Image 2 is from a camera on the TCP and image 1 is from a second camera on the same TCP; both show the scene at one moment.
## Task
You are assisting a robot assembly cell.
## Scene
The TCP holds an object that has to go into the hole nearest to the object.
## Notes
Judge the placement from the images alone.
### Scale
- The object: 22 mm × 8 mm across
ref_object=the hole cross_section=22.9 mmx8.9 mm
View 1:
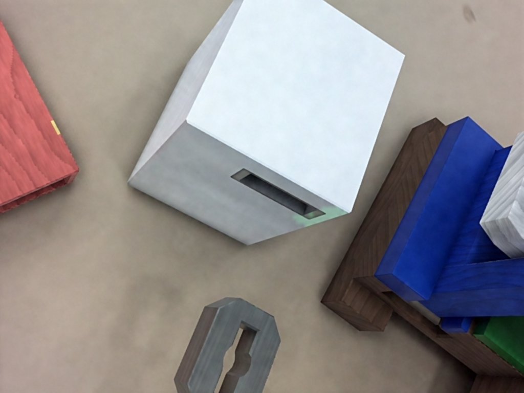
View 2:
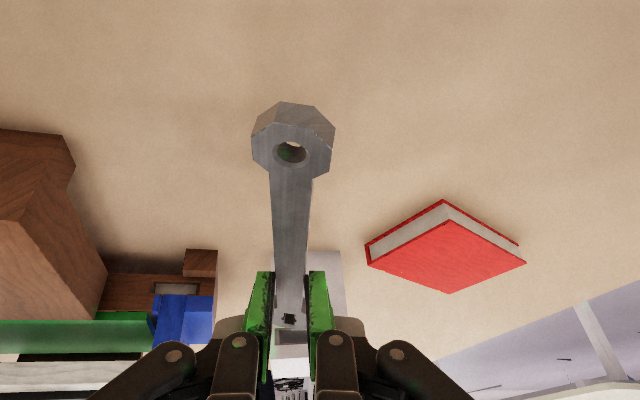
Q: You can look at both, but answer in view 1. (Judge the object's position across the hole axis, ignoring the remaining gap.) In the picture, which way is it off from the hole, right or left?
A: right
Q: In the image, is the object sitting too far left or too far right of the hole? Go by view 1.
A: Right
